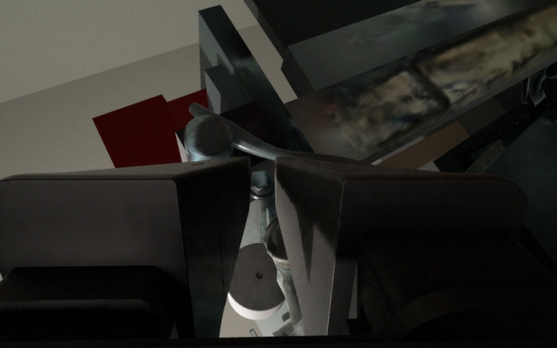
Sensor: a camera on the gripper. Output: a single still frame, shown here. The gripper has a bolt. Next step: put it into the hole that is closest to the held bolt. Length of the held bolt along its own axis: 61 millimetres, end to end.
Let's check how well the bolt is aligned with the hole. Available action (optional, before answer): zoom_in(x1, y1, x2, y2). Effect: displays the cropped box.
zoom_in(230, 200, 330, 300)
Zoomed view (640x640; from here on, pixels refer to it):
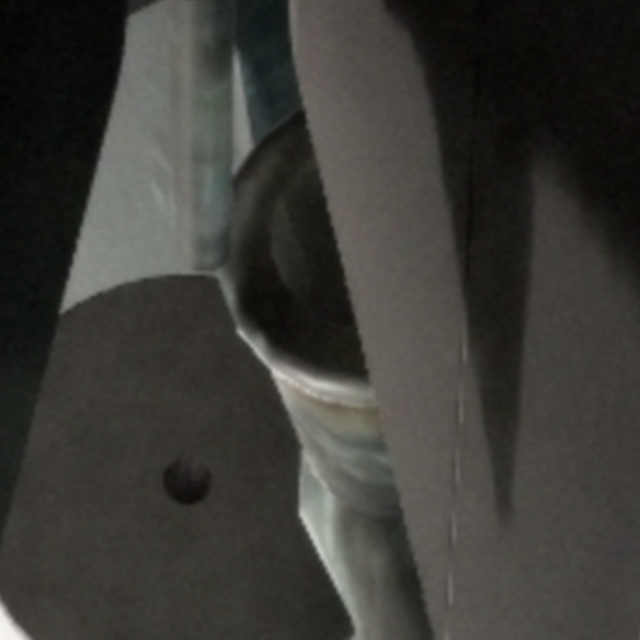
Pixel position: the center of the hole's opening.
(186, 480)
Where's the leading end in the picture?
(204, 249)
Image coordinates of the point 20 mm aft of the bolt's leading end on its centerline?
(203, 150)
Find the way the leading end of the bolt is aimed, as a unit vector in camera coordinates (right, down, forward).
[-0.04, 0.52, 0.86]
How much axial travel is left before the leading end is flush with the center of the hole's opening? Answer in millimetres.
Unclear when looking along the axis: roughly 65 to 90 mm. A look from the side would help.
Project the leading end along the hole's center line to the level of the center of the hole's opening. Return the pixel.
(170, 483)
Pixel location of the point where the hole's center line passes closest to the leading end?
(225, 246)
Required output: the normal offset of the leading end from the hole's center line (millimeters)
1.7
